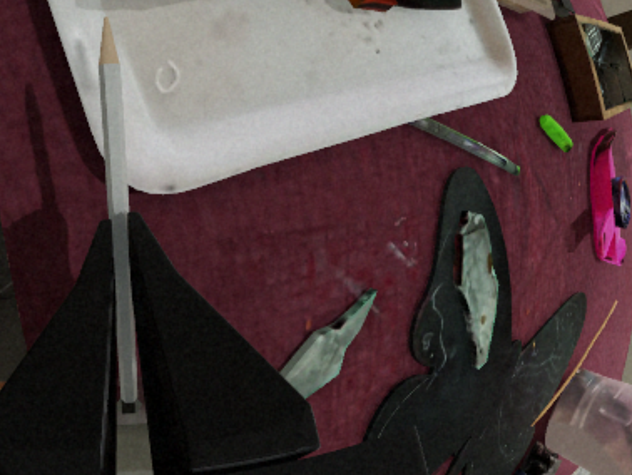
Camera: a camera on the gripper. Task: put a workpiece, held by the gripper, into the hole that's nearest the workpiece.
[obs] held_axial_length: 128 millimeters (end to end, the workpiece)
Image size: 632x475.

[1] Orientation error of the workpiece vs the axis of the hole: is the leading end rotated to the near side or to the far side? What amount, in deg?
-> far side, 1 deg

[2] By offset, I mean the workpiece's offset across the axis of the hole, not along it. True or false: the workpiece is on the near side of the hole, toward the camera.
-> False

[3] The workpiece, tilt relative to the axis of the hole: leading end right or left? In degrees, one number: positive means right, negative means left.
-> 1

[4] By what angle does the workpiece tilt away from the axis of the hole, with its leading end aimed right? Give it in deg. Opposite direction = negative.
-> 1
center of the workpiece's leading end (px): (129, 397)
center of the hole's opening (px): (128, 405)
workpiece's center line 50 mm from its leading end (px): (122, 277)
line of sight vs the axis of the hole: 48 deg
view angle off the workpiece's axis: 48 deg
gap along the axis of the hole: 0.6 mm
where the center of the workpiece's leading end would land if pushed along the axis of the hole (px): (129, 399)
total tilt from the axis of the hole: 2 deg
